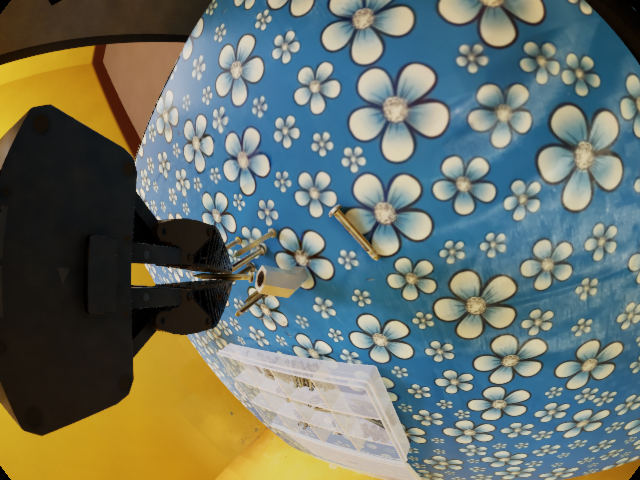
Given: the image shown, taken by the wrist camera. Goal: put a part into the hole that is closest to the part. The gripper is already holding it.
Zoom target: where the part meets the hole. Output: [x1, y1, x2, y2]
[170, 230, 270, 330]
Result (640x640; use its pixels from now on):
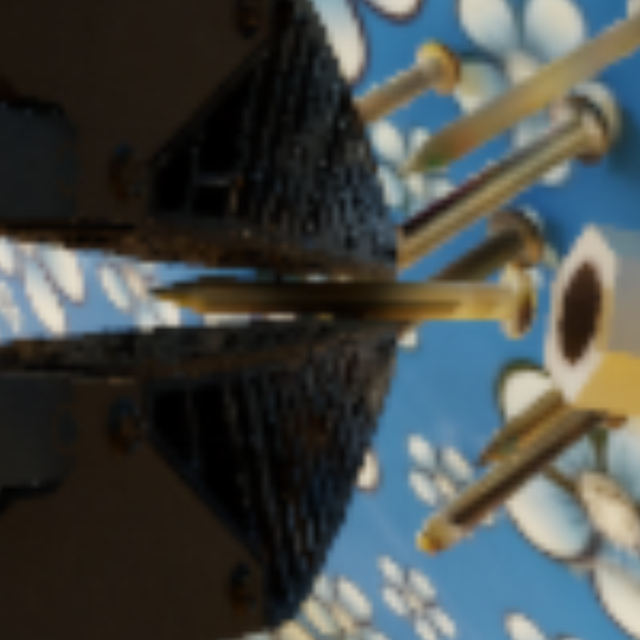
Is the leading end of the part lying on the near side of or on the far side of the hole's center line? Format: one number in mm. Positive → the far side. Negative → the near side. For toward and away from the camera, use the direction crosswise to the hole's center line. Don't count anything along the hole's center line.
-3.1
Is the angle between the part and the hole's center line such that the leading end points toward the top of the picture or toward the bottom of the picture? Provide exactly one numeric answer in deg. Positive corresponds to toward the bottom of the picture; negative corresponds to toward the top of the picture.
-9
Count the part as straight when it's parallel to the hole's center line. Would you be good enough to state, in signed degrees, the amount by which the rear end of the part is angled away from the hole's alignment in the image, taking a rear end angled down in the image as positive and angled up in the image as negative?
+9°
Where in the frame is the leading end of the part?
[531, 302]
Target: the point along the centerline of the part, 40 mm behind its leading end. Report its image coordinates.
[215, 295]
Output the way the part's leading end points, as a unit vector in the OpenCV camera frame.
[0.83, 0.07, 0.55]
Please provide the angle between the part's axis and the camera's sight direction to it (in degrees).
70 deg
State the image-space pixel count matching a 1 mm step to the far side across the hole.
2.9
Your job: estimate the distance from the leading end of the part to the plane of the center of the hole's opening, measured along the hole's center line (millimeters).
7.8 mm
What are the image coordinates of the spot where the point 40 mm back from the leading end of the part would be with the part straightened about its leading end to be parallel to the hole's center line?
[221, 239]
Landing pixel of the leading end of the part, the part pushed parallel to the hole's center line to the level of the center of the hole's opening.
[588, 312]
